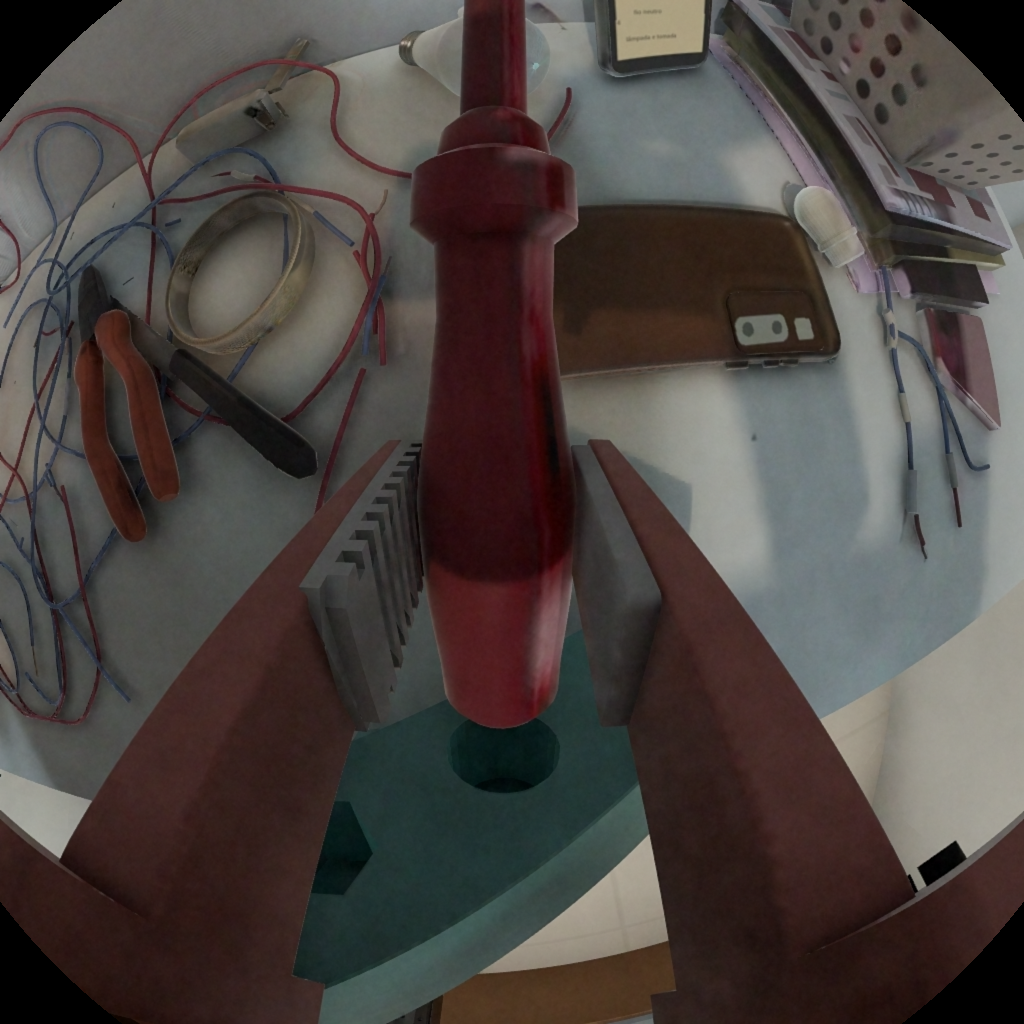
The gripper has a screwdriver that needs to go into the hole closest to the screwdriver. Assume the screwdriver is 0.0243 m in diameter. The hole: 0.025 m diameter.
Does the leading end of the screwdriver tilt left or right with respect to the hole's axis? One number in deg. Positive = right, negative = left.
0.7

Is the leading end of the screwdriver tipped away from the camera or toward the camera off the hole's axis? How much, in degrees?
away, 5.2°

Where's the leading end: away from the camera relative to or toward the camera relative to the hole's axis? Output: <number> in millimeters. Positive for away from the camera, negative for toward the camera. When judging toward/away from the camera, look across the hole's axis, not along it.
1.8

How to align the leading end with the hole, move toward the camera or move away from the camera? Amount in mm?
toward, 1.8 mm

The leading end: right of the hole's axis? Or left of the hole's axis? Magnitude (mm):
left, 0.4 mm

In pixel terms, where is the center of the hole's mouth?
(503, 748)

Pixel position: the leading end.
(501, 697)

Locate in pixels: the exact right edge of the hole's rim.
(560, 747)

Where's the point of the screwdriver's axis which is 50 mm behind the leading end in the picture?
(496, 460)

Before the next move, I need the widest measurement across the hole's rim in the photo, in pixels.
114 px

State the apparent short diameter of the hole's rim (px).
82 px

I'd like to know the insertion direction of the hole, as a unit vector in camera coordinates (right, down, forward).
[-0.01, 0.95, 0.32]

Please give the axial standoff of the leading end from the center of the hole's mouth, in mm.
14.5 mm

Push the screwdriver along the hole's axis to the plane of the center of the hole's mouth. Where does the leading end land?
(501, 742)

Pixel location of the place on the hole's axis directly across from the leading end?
(503, 703)

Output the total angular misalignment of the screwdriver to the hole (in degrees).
5.3°
